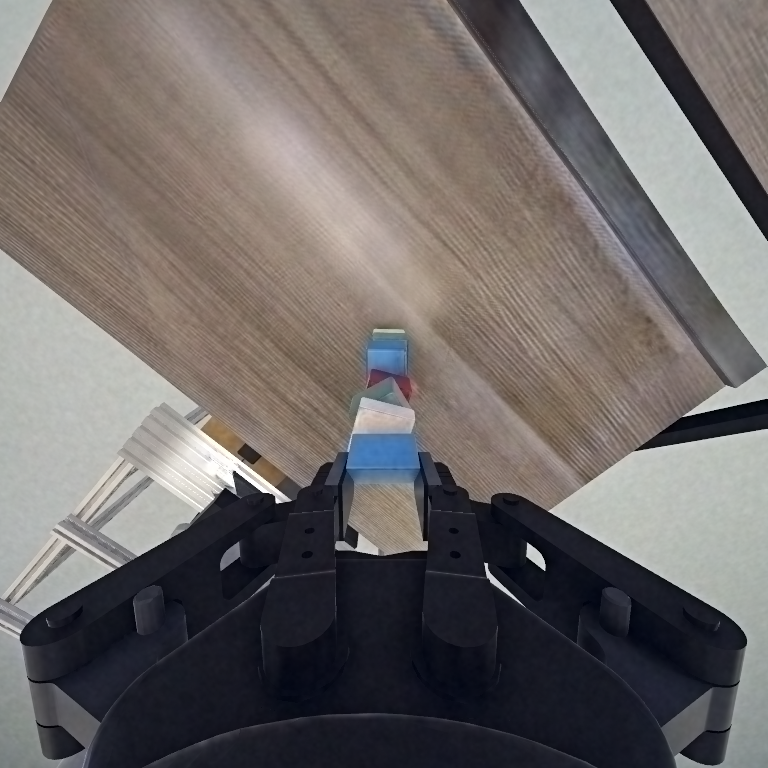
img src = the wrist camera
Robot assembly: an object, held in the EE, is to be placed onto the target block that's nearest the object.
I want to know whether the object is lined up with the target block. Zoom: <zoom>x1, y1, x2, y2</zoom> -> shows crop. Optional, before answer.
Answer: <zoom>310, 390, 450, 530</zoom>
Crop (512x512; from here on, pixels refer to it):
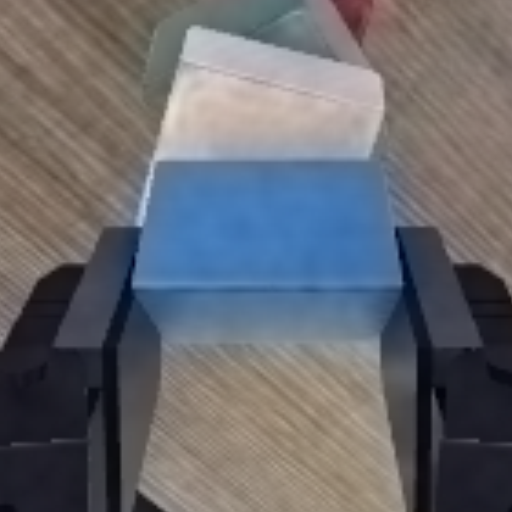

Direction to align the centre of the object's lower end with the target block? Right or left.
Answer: left

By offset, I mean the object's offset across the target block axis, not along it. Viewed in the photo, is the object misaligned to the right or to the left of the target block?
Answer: Right

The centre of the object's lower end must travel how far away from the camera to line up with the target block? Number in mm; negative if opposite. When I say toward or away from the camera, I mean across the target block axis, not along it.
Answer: -2.1

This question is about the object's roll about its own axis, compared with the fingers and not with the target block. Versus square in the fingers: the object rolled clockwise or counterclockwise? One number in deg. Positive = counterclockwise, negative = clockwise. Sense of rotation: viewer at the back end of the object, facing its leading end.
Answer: 0

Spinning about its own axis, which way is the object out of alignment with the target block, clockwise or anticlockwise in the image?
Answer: It's out anticlockwise.

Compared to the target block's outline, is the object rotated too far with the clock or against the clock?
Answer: against

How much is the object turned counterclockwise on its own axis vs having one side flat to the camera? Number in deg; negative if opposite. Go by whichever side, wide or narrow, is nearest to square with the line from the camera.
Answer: 1

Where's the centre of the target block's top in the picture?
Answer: (258, 172)

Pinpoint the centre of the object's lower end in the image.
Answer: (270, 248)

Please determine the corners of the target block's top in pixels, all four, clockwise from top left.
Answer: (180, 58), (387, 110), (331, 279), (134, 232)

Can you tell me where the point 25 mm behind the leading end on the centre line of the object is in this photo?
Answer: (268, 368)

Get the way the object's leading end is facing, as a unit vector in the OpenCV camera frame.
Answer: [0.01, -0.34, 0.94]

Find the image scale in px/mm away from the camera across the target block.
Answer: 6.1

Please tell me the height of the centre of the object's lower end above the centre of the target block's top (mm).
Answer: 17.4 mm

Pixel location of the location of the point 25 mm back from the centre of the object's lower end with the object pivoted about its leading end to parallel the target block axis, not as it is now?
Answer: (268, 364)

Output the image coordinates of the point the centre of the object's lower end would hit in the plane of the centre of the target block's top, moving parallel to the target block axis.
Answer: (271, 186)

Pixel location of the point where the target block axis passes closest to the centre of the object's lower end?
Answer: (255, 234)
